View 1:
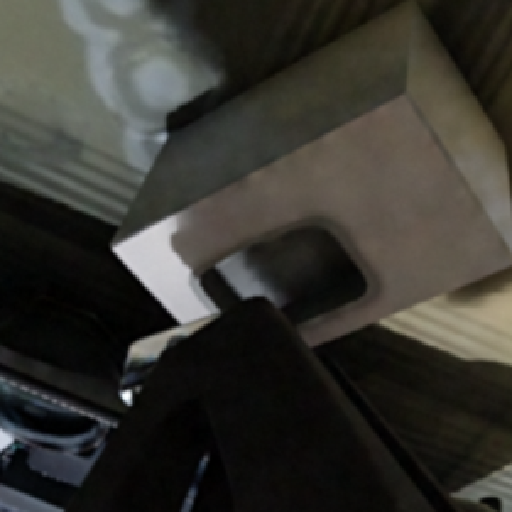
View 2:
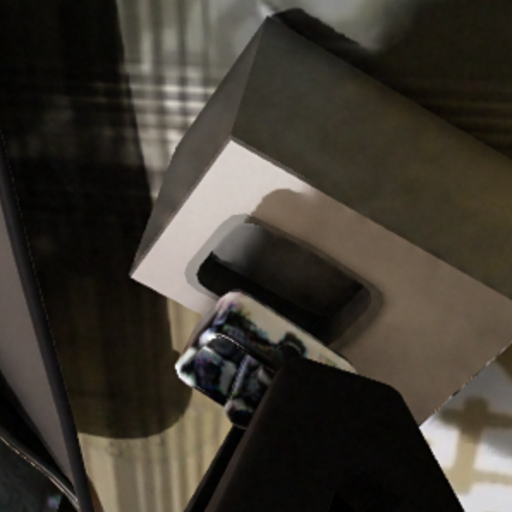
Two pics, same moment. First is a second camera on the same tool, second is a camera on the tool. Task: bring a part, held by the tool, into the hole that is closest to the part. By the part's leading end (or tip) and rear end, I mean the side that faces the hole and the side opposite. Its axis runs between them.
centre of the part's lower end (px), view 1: (210, 352)
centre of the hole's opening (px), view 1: (280, 284)
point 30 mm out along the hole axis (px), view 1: (238, 455)
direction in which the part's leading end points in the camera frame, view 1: [0.19, -0.65, 0.74]
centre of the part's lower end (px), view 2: (276, 349)
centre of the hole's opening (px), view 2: (285, 285)
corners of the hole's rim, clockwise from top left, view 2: (241, 212), (384, 292), (325, 353), (188, 280)
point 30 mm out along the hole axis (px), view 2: (248, 461)
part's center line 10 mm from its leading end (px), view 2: (253, 410)
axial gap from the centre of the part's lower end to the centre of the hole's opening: 19 mm
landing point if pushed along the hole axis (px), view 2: (297, 248)
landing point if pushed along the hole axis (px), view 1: (240, 256)
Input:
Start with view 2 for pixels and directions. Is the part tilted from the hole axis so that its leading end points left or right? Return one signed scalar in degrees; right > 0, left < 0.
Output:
6.5
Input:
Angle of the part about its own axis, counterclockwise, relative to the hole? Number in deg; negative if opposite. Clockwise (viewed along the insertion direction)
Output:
-0.4
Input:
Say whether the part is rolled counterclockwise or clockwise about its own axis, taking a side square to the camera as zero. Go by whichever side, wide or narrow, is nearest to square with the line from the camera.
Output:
clockwise
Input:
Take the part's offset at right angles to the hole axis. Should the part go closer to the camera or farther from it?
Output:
Farther
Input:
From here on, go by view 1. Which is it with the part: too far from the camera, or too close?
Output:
Too close to the camera, 3 mm.
